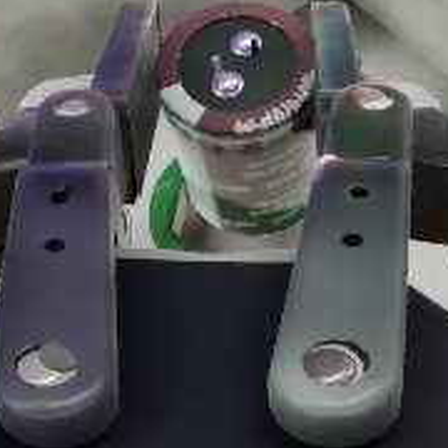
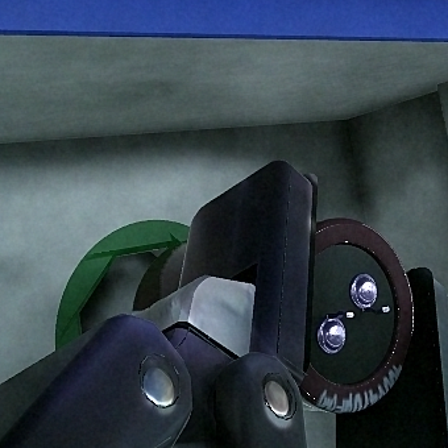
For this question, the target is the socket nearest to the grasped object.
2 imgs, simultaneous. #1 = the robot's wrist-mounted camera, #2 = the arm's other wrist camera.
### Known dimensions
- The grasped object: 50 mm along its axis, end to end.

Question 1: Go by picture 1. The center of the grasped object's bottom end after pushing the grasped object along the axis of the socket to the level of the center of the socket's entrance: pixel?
(257, 192)

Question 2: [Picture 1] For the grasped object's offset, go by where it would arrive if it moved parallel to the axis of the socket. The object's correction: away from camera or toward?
Toward the camera.

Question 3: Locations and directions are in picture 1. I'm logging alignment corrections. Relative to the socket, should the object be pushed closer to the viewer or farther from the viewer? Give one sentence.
It should be pushed closer to the viewer.

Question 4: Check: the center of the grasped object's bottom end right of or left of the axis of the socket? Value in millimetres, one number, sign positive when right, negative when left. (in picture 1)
3.8

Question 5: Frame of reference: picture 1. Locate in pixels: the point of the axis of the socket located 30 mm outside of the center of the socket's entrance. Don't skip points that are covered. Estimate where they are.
(230, 139)

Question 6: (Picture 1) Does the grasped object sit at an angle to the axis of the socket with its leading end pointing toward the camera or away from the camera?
Away

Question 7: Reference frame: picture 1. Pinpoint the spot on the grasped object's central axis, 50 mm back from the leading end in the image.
(234, 49)

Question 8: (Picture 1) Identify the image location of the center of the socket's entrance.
(243, 208)

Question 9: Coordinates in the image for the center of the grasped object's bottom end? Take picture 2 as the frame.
(197, 316)

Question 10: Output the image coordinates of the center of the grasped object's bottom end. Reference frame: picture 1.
(255, 178)

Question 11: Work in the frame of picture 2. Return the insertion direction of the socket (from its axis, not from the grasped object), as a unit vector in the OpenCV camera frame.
[-0.66, 0.25, 0.71]

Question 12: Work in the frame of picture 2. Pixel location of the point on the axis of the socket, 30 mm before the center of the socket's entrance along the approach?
(247, 322)

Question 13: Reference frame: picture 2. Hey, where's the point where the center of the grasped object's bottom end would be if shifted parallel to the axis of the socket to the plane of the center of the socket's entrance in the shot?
(180, 317)

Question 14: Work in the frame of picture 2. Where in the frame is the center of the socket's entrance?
(159, 329)

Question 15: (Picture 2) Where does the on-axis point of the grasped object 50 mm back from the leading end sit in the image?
(366, 312)

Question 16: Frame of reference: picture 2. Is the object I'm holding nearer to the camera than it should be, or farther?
It's farther than it should be.
